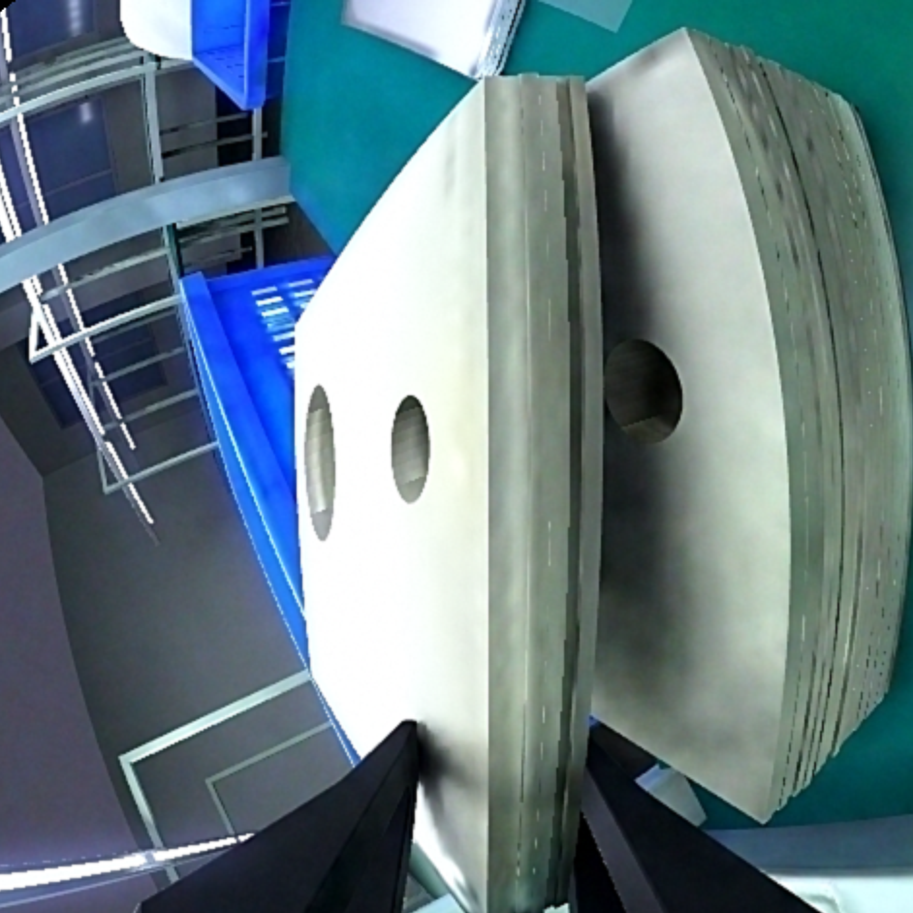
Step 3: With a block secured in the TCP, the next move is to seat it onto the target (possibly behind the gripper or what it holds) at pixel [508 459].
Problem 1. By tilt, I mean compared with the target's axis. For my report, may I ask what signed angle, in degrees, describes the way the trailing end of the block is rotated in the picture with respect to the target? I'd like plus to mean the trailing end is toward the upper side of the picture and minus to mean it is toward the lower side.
+16°

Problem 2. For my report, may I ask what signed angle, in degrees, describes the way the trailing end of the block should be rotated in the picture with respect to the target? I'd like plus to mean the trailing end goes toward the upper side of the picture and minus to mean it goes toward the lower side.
-16°

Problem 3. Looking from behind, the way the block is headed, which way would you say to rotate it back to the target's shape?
Clockwise.

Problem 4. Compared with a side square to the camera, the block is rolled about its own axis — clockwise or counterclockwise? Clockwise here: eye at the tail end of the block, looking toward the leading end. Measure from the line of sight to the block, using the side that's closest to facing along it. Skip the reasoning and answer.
clockwise

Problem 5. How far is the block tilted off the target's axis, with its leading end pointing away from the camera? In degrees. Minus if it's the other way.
2

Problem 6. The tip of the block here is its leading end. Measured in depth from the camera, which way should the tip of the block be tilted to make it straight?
Toward the camera

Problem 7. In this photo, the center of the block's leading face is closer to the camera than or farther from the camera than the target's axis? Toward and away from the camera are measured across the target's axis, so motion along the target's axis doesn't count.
farther

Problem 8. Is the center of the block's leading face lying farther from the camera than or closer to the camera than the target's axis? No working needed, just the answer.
farther

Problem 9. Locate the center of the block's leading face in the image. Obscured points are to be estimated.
(404, 490)

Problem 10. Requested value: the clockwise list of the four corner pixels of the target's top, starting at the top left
(351, 277), (685, 23), (764, 826), (446, 623)

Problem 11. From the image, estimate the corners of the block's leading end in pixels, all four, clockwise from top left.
(336, 311), (583, 75), (568, 903), (348, 659)

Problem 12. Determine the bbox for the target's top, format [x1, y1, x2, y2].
[351, 23, 764, 826]

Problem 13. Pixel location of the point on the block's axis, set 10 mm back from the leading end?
(372, 491)

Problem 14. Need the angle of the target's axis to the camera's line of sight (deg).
59

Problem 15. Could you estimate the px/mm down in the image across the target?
3.5

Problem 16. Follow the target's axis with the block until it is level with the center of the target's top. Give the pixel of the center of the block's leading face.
(479, 465)
